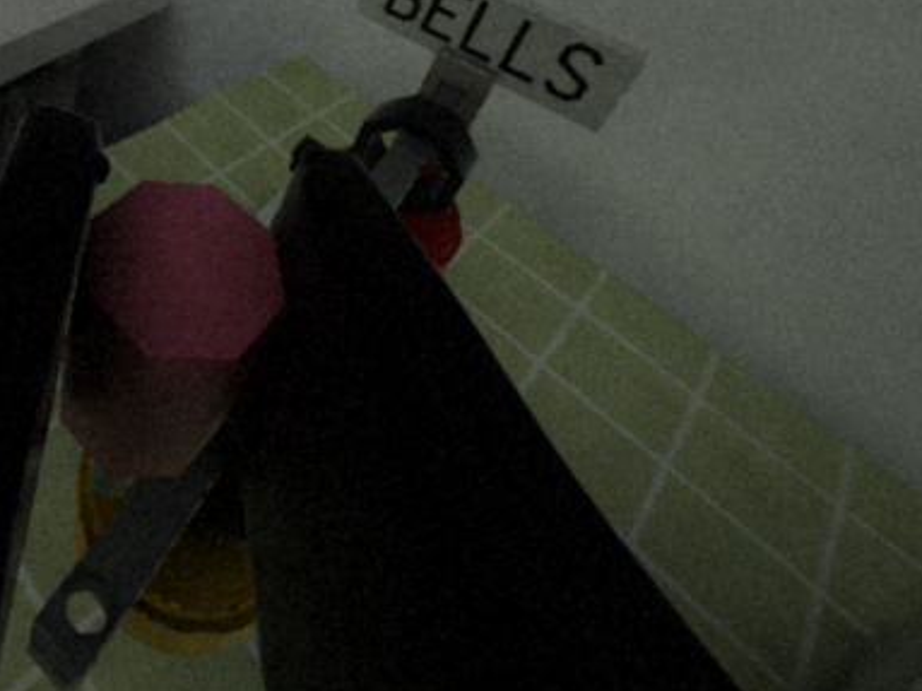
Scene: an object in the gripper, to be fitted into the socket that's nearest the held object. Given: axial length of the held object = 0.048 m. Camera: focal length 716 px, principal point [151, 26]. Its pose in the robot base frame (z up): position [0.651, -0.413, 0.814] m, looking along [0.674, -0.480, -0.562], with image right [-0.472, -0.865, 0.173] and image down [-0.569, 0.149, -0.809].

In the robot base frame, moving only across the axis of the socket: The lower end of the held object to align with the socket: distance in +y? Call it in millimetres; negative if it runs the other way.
-0.4
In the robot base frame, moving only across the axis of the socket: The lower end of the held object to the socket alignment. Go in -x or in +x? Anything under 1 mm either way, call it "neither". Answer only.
-x
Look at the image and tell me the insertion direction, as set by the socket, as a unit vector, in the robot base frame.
[0.00, 0.00, -1.00]
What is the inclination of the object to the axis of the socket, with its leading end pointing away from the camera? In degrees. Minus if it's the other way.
4.4
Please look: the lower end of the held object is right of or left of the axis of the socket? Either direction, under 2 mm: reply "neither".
Left
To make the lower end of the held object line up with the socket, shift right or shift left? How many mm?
Right, 2.6 mm
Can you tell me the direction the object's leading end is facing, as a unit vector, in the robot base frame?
[0.07, -0.04, -1.00]
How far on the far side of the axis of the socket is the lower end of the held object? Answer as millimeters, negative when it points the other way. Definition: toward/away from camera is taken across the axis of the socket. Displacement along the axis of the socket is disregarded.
1.9
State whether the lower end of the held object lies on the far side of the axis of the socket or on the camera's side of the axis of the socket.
Far side
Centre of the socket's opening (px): [89, 602]
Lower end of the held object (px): [105, 487]
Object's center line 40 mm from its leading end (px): [167, 313]
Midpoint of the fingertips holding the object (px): [177, 199]
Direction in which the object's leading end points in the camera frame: [-0.17, 0.76, 0.63]
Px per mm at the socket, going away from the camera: 8.8
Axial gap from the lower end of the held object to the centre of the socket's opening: 28.8 mm
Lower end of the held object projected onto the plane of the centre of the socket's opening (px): [77, 579]
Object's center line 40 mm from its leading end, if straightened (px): [168, 279]
